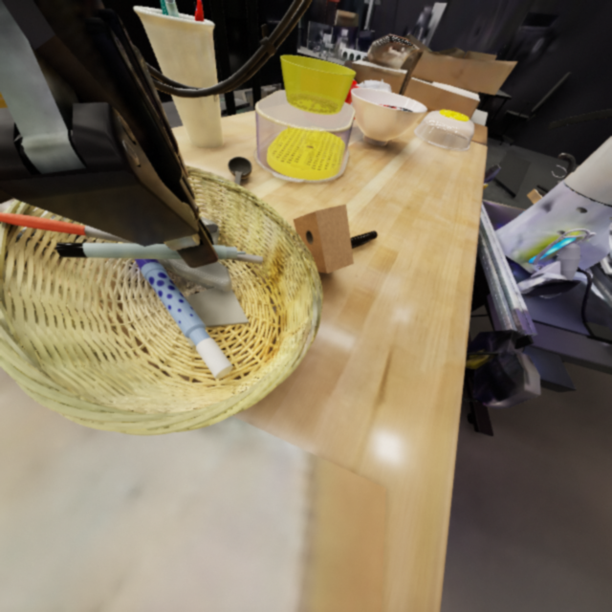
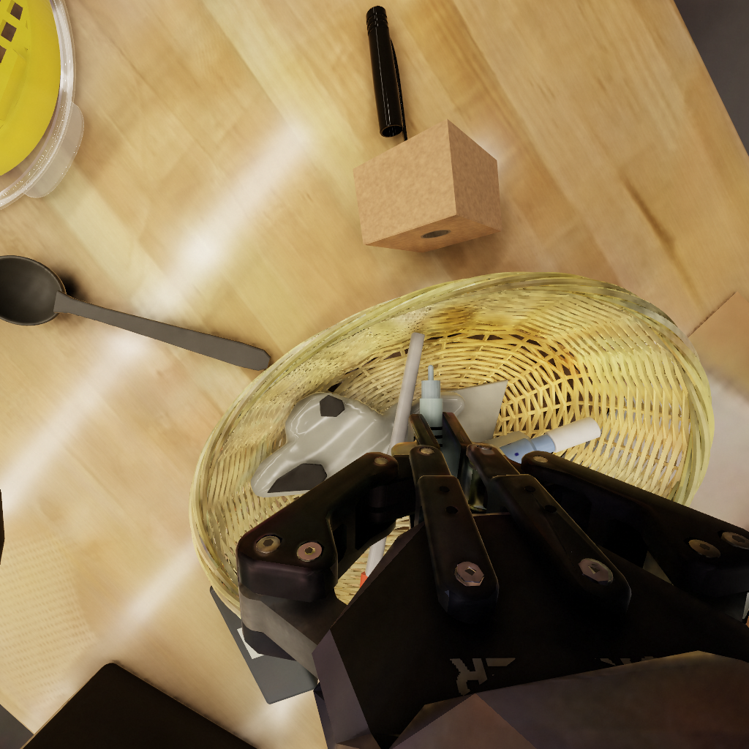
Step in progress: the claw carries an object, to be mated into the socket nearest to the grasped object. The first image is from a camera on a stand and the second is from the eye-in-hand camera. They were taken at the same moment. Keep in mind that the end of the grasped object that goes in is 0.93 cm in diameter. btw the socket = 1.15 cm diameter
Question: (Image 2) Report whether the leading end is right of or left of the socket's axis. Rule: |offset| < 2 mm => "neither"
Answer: left
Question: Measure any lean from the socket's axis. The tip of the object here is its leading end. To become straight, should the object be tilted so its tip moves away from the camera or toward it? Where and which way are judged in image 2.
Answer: It should be tilted so its tip moves toward the camera.
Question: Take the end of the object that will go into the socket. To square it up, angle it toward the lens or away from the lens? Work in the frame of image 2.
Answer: Toward the lens
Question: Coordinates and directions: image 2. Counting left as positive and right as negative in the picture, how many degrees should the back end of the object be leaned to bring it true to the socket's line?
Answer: -6°
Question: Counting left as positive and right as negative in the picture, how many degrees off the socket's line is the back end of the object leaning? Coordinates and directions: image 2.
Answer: 6°
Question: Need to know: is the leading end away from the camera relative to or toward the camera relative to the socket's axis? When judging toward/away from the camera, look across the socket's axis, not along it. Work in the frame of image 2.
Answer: away
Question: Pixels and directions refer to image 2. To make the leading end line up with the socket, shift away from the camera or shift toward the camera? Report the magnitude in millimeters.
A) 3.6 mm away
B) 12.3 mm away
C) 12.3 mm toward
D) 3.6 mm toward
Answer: D
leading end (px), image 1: [246, 252]
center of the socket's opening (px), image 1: [309, 237]
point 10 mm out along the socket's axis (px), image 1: [300, 239]
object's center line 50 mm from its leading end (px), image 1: [177, 251]
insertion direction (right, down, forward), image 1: [0.85, -0.37, 0.37]
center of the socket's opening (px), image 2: [435, 234]
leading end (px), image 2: [430, 364]
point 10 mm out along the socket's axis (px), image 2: [438, 257]
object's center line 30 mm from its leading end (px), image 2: [431, 425]
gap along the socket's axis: 59.6 mm
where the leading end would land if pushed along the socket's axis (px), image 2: [416, 239]
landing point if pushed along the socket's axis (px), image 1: [304, 236]
